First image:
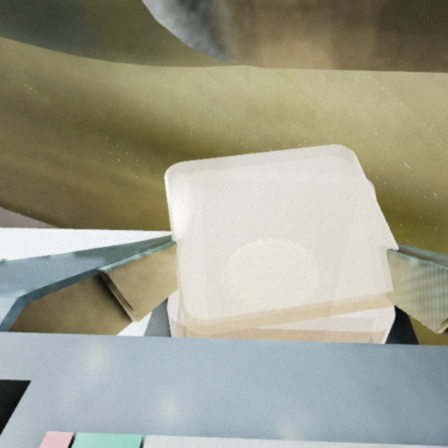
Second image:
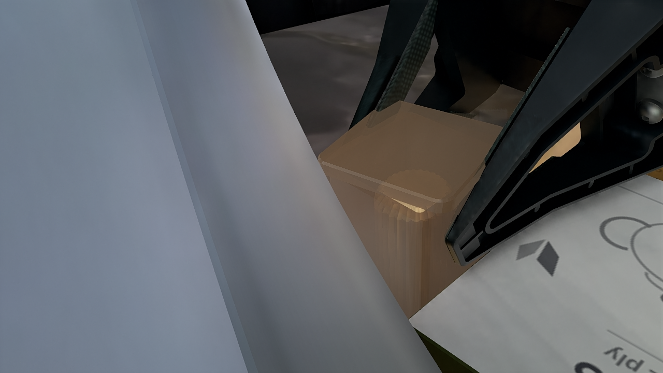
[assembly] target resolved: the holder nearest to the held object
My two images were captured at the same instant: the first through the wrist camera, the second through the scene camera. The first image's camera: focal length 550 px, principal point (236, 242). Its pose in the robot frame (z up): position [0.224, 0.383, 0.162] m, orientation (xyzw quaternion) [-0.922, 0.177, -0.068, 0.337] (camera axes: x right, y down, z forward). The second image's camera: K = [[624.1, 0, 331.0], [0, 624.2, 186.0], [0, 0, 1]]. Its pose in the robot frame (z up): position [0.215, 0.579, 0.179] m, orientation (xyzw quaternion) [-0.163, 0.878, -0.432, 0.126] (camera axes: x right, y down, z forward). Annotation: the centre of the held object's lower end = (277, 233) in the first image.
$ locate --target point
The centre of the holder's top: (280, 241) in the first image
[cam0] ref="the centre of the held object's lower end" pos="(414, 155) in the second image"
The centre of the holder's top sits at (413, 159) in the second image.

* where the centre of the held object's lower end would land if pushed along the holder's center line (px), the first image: (276, 239)
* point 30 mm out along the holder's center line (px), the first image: (293, 111)
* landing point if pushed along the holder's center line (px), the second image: (414, 160)
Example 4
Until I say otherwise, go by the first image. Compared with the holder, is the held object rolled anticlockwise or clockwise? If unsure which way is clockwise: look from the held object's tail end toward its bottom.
anticlockwise
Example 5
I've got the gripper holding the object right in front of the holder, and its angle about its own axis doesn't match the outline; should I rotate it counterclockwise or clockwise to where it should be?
Rotate it 12.3° clockwise.
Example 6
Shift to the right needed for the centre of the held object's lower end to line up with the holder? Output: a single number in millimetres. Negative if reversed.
1
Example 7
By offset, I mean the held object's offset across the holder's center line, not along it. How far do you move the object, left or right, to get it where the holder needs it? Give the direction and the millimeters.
1 mm right
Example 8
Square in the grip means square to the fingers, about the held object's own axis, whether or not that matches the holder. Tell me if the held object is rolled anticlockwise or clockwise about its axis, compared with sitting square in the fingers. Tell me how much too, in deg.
12.5 deg anticlockwise
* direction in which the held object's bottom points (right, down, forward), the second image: [0.07, 0.80, 0.59]
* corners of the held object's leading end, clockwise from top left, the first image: (163, 175), (347, 154), (415, 303), (184, 338)
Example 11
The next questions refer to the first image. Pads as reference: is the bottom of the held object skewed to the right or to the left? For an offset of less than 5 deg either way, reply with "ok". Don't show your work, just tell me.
ok
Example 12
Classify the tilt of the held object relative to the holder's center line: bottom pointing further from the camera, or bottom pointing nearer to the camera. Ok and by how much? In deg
0.6 deg further
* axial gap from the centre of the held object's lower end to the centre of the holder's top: 2 mm
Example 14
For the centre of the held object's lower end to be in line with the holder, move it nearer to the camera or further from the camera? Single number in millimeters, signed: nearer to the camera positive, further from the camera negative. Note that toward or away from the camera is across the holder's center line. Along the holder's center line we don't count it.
0
